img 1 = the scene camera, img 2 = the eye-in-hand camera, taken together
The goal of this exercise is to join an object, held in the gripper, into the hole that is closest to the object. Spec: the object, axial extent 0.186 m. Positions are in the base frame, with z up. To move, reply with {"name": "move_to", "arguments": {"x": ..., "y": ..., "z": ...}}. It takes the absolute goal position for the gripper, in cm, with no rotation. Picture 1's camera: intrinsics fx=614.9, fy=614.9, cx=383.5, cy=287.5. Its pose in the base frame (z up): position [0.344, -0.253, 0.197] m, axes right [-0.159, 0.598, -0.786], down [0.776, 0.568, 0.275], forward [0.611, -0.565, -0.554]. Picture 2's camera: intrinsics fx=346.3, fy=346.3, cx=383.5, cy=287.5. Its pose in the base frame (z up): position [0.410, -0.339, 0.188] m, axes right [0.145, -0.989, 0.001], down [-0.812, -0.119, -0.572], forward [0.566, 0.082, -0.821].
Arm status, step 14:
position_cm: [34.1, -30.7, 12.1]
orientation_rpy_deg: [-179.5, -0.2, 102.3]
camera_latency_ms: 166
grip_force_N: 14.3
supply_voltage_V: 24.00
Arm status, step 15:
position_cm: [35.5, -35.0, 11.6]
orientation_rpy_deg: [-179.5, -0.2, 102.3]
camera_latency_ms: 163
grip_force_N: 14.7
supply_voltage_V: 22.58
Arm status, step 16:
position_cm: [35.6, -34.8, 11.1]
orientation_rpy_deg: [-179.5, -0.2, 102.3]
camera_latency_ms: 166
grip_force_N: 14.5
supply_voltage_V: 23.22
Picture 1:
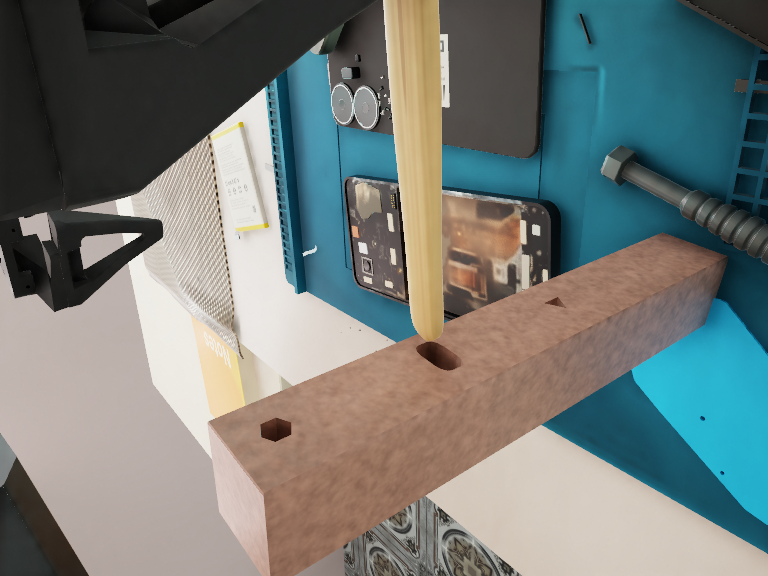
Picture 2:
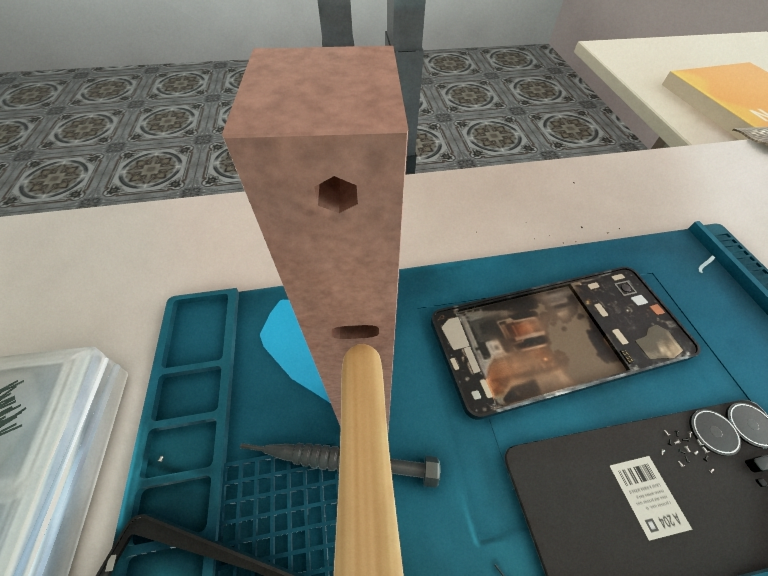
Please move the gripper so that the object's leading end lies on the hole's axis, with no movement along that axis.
{"name": "move_to", "arguments": {"x": 35.6, "y": -34.6, "z": 10.8}}
